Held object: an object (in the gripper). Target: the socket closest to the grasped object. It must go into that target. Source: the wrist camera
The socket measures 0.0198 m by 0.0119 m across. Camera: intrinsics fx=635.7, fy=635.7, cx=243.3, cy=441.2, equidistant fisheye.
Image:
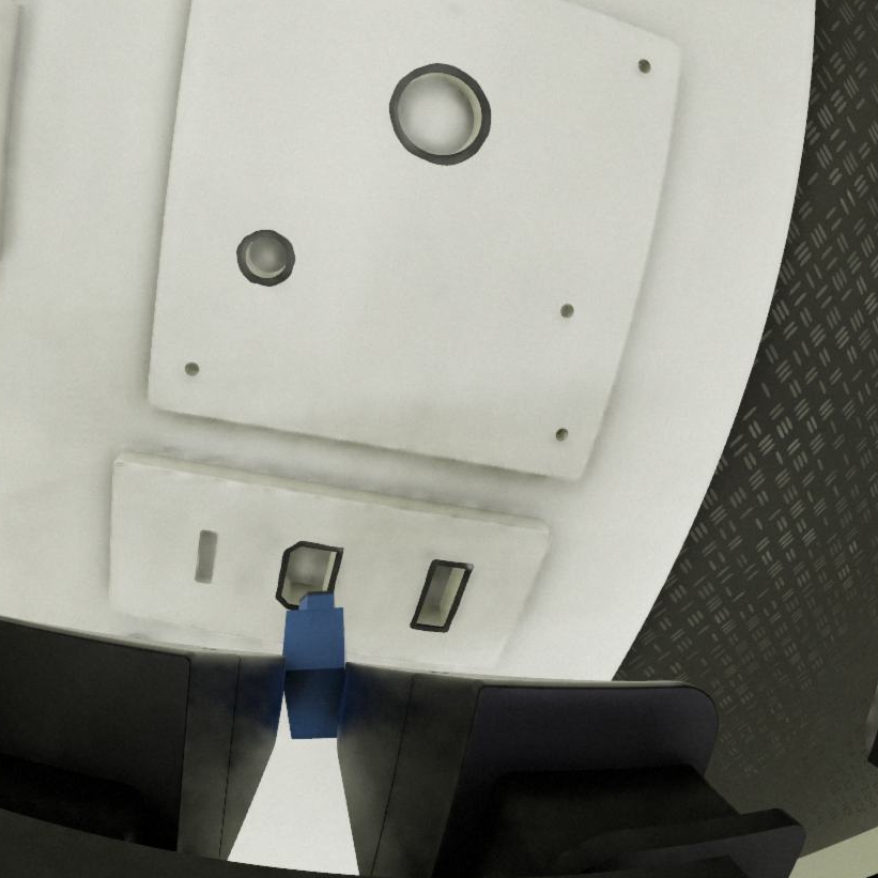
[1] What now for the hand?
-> Twist the object 16° clockwise, as seen from its tail end. Shift the object 3 mm left and 6 mm away from the camera. Then slide it straight in.
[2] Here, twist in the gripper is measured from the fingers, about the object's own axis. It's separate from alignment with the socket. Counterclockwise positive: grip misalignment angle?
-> +10°
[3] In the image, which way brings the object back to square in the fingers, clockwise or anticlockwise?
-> clockwise
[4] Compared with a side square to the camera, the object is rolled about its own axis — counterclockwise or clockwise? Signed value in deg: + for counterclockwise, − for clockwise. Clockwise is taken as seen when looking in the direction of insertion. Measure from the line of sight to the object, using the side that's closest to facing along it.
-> 5
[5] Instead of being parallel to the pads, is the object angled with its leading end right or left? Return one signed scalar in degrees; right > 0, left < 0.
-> -2
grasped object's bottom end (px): (319, 619)
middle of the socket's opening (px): (307, 579)
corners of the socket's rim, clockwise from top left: (291, 544), (337, 552), (322, 610), (279, 604)
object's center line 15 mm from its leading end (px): (317, 665)
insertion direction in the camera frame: [0.12, -0.40, 0.91]
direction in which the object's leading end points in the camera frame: [0.11, -0.42, 0.90]
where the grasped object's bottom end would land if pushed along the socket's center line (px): (320, 561)
